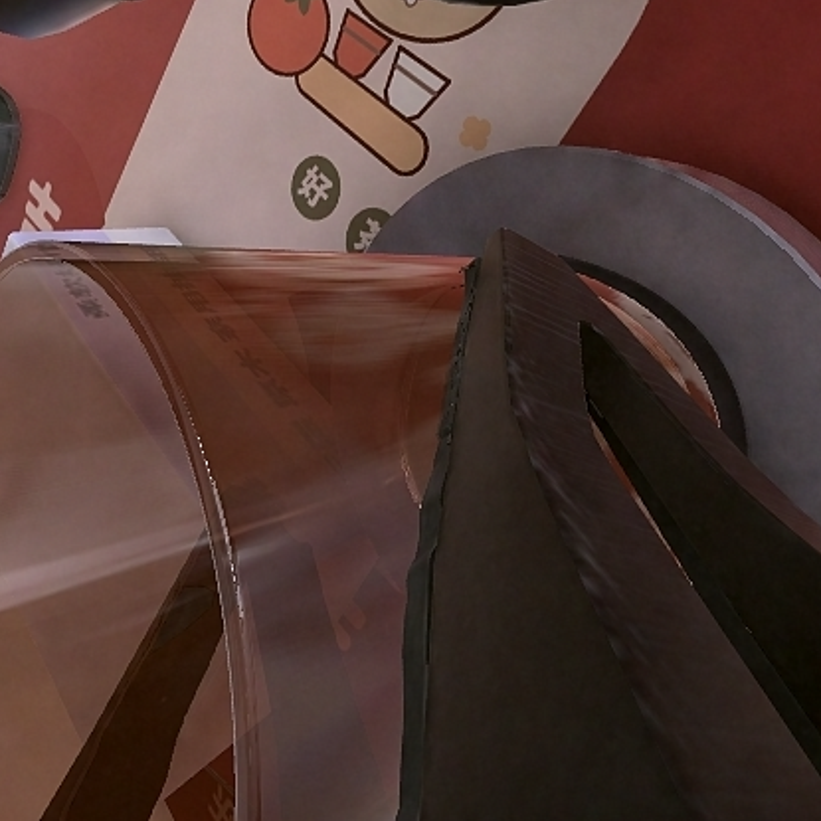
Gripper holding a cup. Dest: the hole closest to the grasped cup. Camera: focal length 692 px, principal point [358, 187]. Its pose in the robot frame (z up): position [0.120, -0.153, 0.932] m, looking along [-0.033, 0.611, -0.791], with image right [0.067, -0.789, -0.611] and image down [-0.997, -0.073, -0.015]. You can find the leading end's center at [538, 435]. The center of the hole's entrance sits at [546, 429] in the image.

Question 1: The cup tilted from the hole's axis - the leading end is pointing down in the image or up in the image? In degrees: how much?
down, 3 degrees

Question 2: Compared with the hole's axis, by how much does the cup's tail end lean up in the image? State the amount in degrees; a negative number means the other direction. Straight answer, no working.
3

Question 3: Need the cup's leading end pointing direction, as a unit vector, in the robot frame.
[-0.04, -0.13, -0.99]

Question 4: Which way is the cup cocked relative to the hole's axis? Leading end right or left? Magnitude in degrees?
right, 7 degrees

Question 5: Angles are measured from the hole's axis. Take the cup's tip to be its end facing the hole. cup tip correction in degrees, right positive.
-7

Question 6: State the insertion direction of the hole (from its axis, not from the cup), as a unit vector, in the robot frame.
[0.00, 0.00, -1.00]

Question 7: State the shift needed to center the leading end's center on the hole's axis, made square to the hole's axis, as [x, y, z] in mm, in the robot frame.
[0.0, 0.1, 0.0]
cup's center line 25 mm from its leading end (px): [455, 464]
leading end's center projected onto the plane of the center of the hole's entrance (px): [546, 429]
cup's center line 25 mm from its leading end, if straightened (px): [472, 478]
